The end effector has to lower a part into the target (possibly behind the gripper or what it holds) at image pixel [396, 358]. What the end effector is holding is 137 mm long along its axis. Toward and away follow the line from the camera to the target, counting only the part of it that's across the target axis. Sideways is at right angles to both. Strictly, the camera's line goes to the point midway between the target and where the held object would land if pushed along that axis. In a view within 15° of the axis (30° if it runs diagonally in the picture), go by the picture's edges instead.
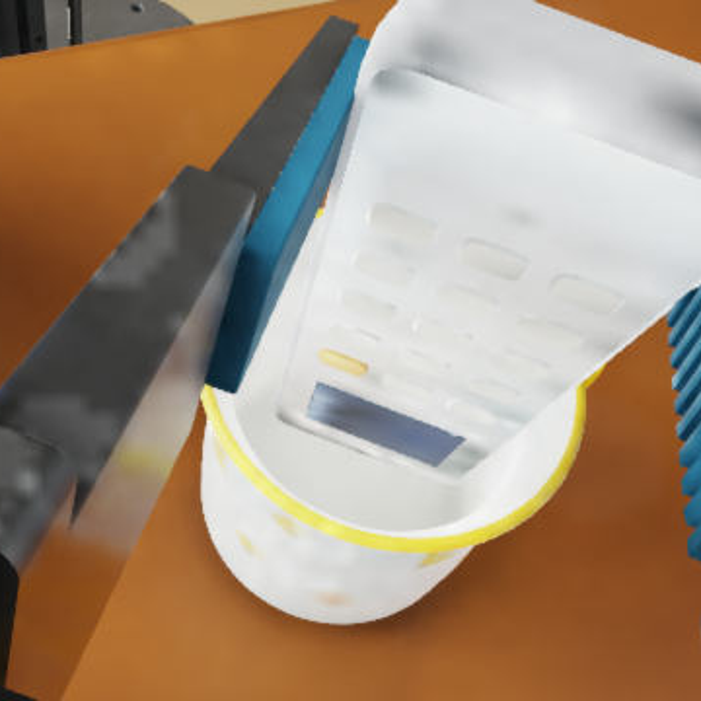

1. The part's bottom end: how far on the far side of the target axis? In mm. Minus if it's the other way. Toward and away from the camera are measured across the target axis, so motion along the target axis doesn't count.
-32.9

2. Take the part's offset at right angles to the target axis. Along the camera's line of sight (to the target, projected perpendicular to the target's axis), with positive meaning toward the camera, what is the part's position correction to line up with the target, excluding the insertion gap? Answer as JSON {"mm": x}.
{"mm": -32.9}

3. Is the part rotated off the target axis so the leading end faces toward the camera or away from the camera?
away

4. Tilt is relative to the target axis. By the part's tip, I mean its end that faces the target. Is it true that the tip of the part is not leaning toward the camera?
Yes

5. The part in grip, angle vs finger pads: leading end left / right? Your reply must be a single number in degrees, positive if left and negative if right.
0

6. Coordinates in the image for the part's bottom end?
(369, 432)

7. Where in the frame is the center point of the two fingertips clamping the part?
(531, 162)

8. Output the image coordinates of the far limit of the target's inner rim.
(457, 229)

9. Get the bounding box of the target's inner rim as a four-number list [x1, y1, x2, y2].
[208, 209, 576, 537]

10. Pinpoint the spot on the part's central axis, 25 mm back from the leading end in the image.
(389, 401)

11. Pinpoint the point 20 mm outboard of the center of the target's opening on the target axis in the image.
(416, 316)

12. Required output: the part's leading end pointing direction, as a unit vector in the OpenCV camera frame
[-0.11, 0.33, 0.94]

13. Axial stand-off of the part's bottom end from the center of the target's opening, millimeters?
17.2 mm

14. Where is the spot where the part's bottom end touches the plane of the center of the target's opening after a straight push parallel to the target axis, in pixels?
(354, 464)
